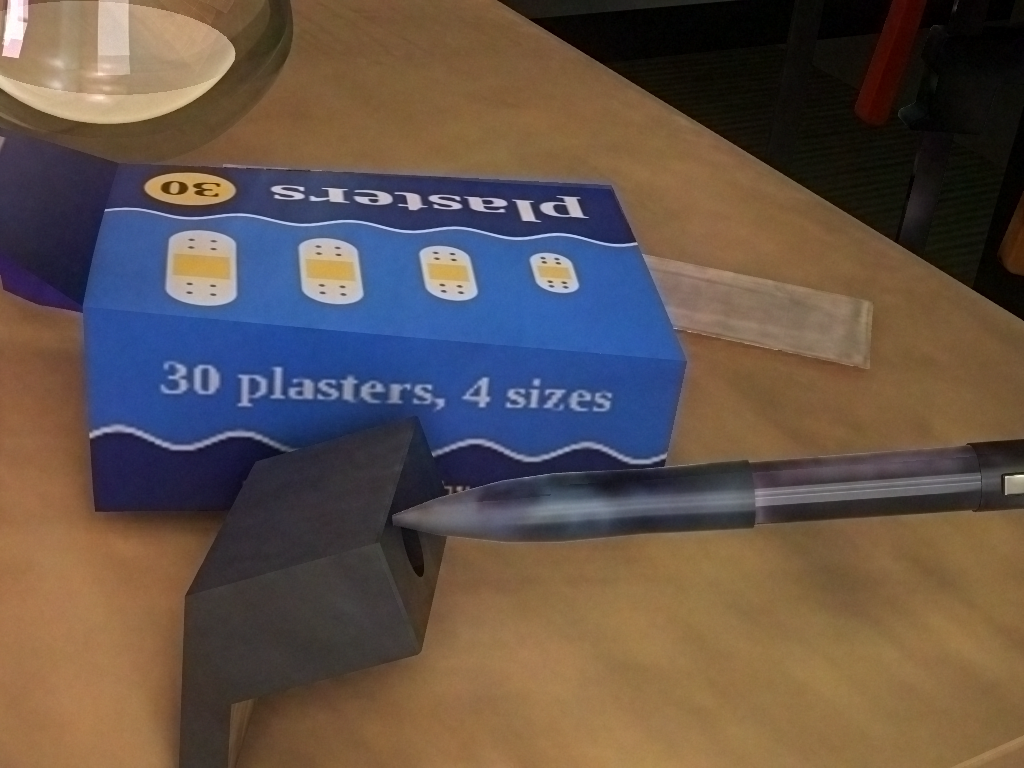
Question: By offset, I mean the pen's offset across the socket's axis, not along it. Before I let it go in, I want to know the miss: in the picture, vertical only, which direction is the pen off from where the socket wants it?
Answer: Up

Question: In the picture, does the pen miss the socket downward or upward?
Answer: It misses upward in the picture.

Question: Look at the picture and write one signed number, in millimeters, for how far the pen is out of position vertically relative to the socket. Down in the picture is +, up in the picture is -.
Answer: -4.2 mm

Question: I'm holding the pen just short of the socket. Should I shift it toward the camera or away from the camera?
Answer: I should shift it away from the camera.

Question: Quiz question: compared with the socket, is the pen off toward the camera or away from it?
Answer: Toward it

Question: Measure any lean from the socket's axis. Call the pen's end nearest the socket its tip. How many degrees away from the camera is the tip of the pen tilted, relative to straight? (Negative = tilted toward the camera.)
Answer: -11°

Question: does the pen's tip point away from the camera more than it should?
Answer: no

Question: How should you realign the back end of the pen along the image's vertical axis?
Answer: Tilt it up

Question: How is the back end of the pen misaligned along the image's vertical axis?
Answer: Tilted down
